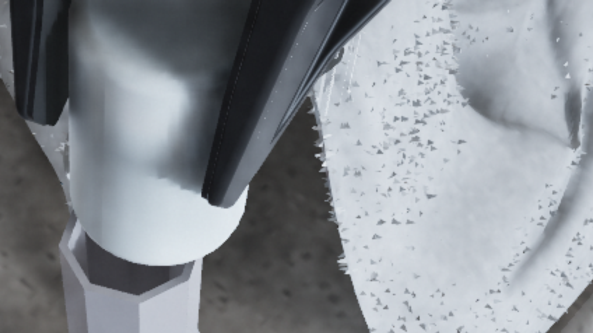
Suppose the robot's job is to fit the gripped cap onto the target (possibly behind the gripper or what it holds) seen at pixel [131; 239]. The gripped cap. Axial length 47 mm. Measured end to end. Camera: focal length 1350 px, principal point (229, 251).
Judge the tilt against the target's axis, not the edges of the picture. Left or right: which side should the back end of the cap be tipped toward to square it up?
Left

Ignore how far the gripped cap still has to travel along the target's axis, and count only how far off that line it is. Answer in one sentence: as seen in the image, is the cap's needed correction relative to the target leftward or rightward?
Its needed correction is leftward.

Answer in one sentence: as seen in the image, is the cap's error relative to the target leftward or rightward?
Its error is rightward.

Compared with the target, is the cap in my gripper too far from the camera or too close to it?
It's too far from the camera.

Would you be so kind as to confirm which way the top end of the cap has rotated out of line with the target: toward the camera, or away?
Away

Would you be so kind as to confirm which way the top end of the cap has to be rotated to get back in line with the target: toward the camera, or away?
Toward

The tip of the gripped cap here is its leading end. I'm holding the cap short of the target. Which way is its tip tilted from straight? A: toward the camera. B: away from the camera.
A
